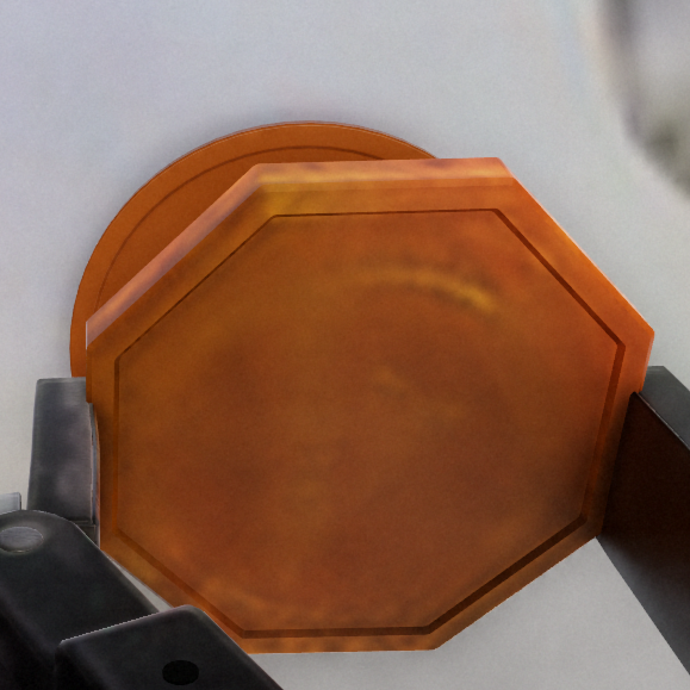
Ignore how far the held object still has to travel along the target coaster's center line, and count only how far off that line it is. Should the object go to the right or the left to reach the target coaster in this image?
The left

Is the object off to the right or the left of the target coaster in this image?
The right

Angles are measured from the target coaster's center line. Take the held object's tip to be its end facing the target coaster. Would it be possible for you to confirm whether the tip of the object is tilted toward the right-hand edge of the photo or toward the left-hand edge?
It is tilted toward the left-hand edge.

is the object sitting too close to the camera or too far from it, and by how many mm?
too close to the camera, 3.1 mm

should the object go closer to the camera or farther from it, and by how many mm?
farther from the camera, 3.1 mm

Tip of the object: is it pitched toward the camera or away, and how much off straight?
Toward, 12°

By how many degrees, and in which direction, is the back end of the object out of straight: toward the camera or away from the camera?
12°, away from the camera
